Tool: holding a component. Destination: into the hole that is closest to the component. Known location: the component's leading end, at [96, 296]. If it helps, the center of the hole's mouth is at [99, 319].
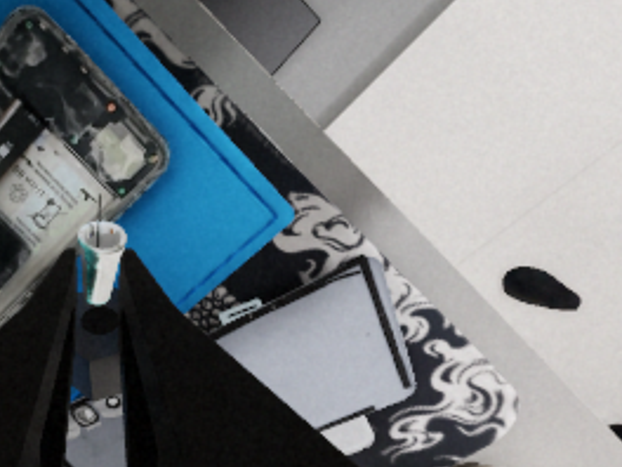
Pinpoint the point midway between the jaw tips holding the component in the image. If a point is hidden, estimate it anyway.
[98, 265]

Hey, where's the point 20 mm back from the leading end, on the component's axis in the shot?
[101, 241]

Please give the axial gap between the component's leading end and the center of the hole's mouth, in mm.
18

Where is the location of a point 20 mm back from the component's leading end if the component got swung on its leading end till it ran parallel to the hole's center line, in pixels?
[93, 240]

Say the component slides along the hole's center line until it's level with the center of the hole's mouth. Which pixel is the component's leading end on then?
[98, 334]

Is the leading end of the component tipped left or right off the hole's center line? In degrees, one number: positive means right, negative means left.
-5

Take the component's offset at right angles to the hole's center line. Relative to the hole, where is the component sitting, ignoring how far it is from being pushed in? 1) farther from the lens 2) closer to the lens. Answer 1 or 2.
2
